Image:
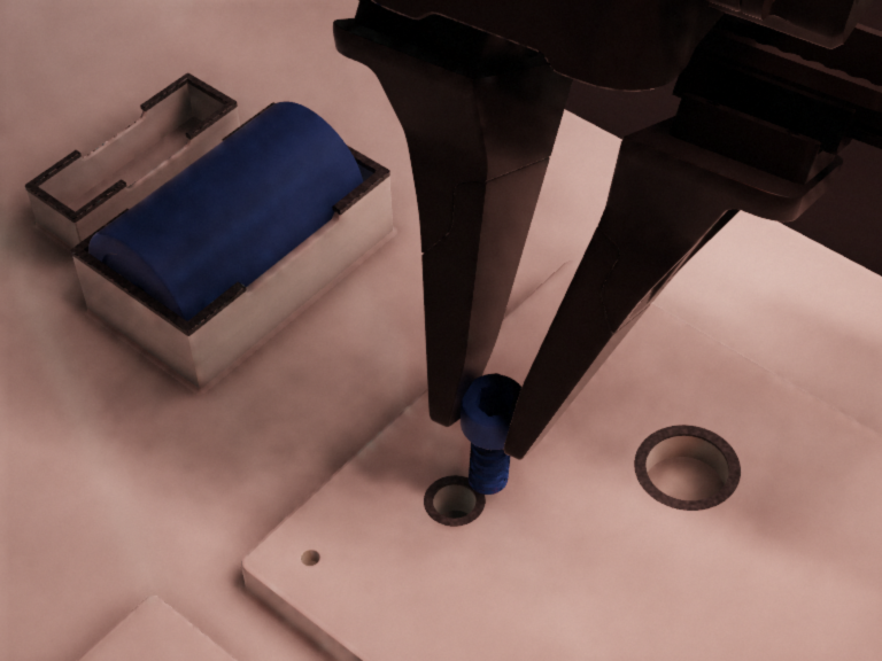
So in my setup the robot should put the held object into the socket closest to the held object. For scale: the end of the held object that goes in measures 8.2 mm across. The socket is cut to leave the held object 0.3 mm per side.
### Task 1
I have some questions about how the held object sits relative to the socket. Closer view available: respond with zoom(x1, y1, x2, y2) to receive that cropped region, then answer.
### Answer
zoom(380, 340, 600, 560)
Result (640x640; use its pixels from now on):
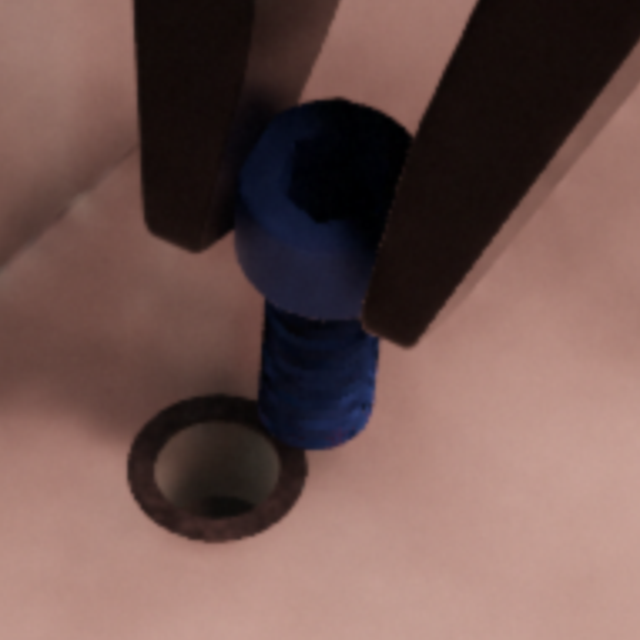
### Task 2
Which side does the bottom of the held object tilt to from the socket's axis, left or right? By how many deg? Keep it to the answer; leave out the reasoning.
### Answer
2.6 degrees left
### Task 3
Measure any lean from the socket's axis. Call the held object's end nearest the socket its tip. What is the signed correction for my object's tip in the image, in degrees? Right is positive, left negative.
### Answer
2.6°
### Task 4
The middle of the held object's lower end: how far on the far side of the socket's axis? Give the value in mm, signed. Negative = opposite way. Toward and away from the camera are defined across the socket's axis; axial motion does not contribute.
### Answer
3
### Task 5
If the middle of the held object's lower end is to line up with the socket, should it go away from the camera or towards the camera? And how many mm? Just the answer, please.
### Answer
3 mm towards
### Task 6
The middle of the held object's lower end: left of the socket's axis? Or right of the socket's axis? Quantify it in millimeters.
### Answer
7 mm right
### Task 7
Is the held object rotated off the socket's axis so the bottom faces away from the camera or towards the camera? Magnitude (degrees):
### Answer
2.9 degrees away
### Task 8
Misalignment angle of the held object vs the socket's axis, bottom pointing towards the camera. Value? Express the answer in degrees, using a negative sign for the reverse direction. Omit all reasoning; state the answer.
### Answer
-2.9
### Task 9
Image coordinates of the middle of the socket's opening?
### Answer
x=217, y=467
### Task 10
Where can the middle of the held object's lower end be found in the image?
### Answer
x=315, y=402
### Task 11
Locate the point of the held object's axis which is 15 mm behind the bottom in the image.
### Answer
x=325, y=282
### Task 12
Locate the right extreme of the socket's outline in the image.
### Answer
x=280, y=466
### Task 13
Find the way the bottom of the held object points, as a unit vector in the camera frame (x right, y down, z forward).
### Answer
[-0.02, 0.62, 0.79]
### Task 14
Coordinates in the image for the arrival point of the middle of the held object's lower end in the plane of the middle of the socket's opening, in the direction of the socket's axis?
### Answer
x=315, y=436
